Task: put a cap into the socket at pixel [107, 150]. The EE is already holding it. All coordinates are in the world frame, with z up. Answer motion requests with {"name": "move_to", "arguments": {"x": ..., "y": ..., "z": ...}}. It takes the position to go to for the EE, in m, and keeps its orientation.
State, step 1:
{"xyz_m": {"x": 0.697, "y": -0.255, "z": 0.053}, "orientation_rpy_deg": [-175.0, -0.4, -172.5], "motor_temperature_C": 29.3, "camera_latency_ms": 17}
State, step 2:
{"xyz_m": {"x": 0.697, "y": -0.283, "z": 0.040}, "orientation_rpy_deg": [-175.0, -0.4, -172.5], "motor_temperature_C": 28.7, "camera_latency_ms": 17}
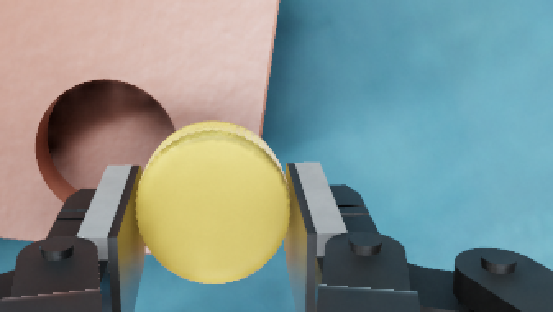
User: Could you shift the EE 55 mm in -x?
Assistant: {"name": "move_to", "arguments": {"x": 0.642, "y": -0.283, "z": 0.040}}
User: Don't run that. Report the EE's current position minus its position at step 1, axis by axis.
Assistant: {"x": 0.000, "y": -0.028, "z": -0.013}
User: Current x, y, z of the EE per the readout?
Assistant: {"x": 0.697, "y": -0.283, "z": 0.040}
